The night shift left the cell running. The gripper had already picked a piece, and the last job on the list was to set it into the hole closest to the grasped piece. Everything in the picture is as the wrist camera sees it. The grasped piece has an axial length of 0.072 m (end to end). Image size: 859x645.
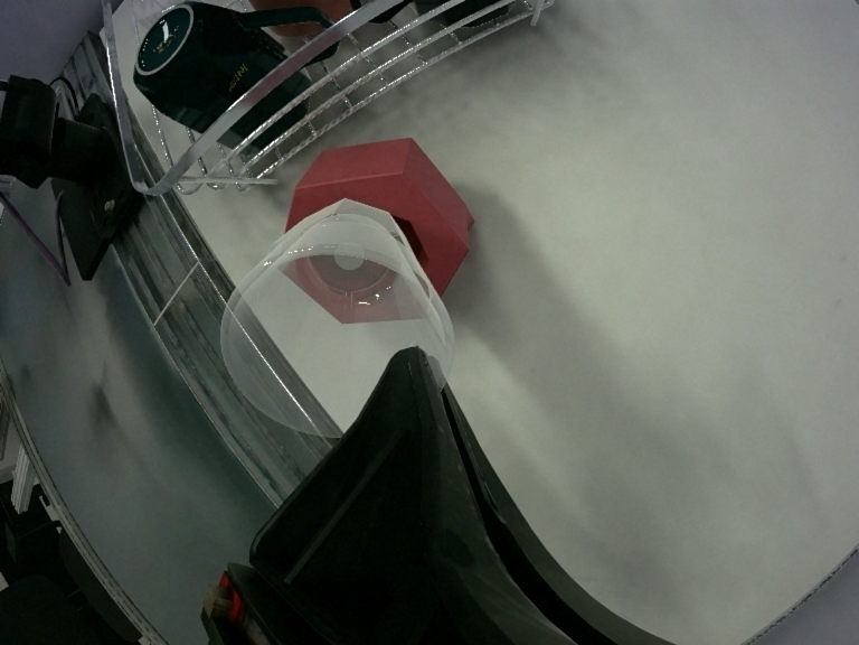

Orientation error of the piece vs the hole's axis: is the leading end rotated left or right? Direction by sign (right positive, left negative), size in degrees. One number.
-4

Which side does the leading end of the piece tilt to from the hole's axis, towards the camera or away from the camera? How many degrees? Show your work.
If it were straight, the piece would be seen about 37° from end-on
It's seen about 23° from end-on
Its rear end leans 37 - 23 = 14° towards the camera, so its leading end points away from the camera
=> away, 14°

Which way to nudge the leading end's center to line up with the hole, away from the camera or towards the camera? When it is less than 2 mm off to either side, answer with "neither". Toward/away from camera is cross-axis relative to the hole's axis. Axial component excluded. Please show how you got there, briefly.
Leading end at (349, 253), hole at (367, 259)
Gap along the axis ≈ 10.6 mm
Pushed straight in, it lands at (354, 239)
Its miss has a component of 14.9 px towards the camera
Scale that way ≈ 1.82 px/mm
Offset = 14.9 / 1.82 = 8.2 mm
=> away

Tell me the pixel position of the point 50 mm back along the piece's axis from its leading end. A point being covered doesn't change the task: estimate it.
(340, 316)

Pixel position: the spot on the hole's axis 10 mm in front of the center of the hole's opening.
(363, 272)

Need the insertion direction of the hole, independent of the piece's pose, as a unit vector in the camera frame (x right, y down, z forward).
[0.04, -0.70, 0.72]

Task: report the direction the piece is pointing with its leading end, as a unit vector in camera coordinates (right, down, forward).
[-0.11, -0.54, 0.83]
